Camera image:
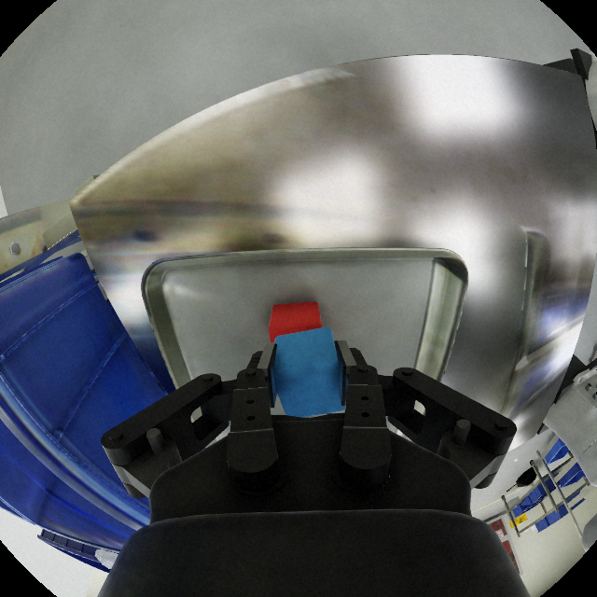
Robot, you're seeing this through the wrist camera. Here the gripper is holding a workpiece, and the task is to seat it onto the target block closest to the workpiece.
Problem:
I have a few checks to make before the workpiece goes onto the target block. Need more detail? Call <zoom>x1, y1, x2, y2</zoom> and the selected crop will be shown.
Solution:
<zoom>220, 240, 380, 400</zoom>
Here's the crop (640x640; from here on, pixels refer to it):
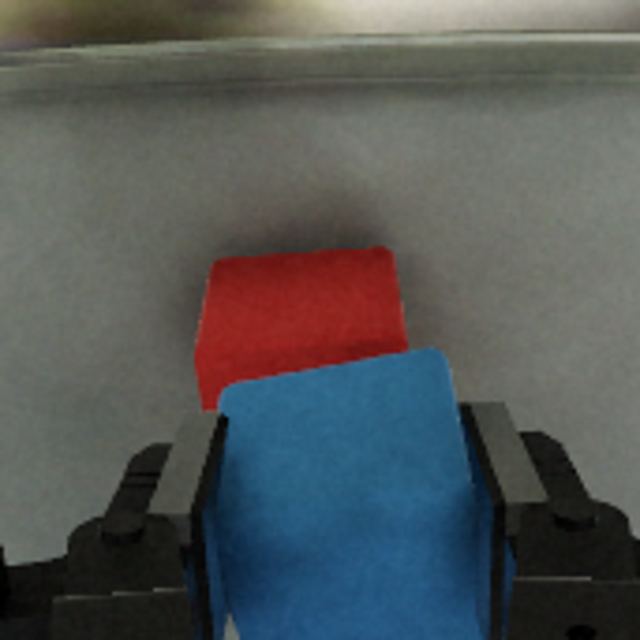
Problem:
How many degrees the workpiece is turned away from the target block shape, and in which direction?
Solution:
7.8° counterclockwise
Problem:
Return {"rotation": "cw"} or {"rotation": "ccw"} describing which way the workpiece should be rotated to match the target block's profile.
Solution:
{"rotation": "cw"}
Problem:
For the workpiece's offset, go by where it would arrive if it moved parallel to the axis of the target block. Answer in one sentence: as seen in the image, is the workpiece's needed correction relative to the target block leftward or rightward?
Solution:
Its needed correction is leftward.
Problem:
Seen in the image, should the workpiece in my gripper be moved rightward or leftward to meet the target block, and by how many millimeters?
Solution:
Leftward, 7.5 mm
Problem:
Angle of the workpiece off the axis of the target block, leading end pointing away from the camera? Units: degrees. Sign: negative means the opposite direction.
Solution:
1.3
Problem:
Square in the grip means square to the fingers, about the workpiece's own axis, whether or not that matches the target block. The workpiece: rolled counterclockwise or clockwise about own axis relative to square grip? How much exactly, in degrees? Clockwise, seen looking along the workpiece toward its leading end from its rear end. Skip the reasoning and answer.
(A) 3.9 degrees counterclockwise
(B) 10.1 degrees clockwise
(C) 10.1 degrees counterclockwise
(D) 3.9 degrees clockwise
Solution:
C
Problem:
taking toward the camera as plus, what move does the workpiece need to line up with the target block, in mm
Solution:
-8.5 mm
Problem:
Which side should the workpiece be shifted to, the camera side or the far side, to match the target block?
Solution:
The far side, 8.5 mm.
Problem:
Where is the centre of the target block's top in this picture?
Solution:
(308, 443)
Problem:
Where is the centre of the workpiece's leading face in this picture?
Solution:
(354, 460)
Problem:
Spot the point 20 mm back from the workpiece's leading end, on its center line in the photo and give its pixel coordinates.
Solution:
(357, 543)
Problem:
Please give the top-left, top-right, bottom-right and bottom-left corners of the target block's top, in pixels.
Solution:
(193, 355), (405, 341), (413, 520), (223, 531)
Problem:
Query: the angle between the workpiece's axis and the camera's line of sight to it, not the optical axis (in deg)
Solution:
36.6
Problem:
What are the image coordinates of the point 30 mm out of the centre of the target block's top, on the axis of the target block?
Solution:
(307, 560)
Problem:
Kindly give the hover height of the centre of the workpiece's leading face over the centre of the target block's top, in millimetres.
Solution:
16.0
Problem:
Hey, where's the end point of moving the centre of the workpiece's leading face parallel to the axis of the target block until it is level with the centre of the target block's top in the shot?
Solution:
(351, 402)
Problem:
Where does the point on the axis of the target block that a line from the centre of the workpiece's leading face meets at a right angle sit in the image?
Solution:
(308, 502)
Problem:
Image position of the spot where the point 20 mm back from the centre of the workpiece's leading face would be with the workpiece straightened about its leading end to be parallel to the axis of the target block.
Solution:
(358, 545)
